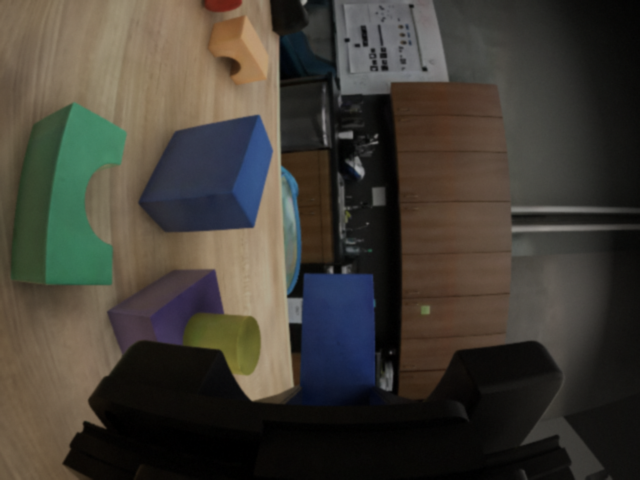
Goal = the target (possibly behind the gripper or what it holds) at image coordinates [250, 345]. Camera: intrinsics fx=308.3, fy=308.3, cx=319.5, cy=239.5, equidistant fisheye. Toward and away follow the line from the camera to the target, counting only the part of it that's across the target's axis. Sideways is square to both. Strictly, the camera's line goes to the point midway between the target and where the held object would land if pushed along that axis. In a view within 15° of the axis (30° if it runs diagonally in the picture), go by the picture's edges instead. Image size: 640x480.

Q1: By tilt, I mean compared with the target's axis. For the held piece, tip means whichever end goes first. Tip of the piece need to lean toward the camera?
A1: No
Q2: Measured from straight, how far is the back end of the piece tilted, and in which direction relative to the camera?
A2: 8°, away from the camera
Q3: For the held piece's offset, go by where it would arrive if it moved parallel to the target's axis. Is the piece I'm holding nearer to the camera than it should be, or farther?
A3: It's farther than it should be.
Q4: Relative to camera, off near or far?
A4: Far
